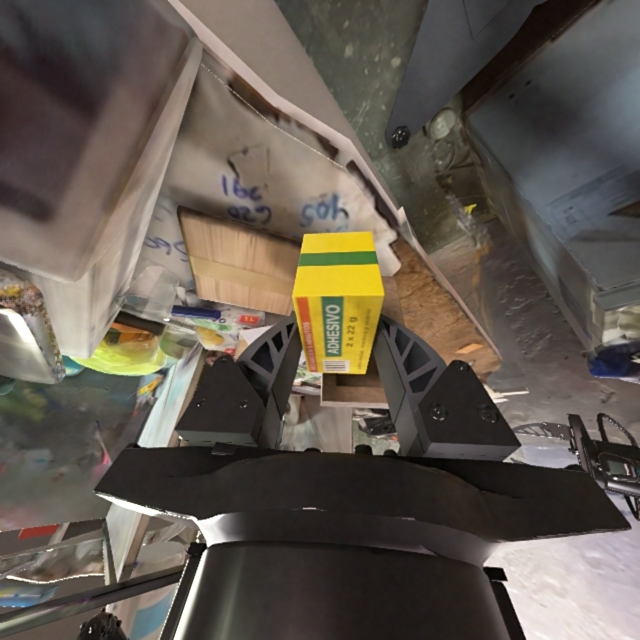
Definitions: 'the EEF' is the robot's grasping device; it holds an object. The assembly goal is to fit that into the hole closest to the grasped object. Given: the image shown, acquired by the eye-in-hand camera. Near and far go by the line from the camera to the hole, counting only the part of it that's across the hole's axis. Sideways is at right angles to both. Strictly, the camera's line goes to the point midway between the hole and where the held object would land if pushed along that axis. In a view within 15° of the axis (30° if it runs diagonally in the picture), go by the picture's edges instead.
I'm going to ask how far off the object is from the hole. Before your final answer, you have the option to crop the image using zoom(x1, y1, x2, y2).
zoom(310, 220, 510, 420)
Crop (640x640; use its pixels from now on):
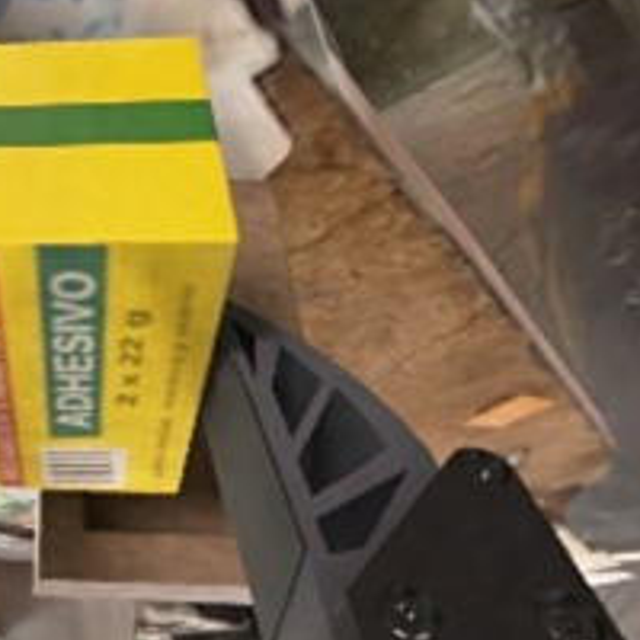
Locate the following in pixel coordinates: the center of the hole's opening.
(161, 426)
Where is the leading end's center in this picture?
(85, 389)
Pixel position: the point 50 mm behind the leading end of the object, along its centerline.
(82, 245)
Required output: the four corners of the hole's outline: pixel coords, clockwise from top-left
(80, 330), (228, 337), (256, 538), (82, 531)
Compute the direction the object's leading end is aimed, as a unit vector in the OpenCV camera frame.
[0.07, 0.64, 0.76]
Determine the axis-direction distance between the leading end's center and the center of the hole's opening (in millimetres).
16.7 mm
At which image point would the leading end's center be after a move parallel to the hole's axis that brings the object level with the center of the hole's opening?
(78, 415)
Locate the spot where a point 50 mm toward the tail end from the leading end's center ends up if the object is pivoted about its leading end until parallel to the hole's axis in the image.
(113, 276)
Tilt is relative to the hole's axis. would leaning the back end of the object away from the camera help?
no
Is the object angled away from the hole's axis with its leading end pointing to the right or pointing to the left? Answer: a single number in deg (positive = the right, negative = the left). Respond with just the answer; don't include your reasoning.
9
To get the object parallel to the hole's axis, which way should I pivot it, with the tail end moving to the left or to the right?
right
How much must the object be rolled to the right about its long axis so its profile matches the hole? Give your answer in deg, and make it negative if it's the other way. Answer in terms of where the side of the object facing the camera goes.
1
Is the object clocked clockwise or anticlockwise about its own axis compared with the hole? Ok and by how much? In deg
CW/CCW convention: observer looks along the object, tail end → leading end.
clockwise, 1°
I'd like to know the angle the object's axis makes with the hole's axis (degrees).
11°
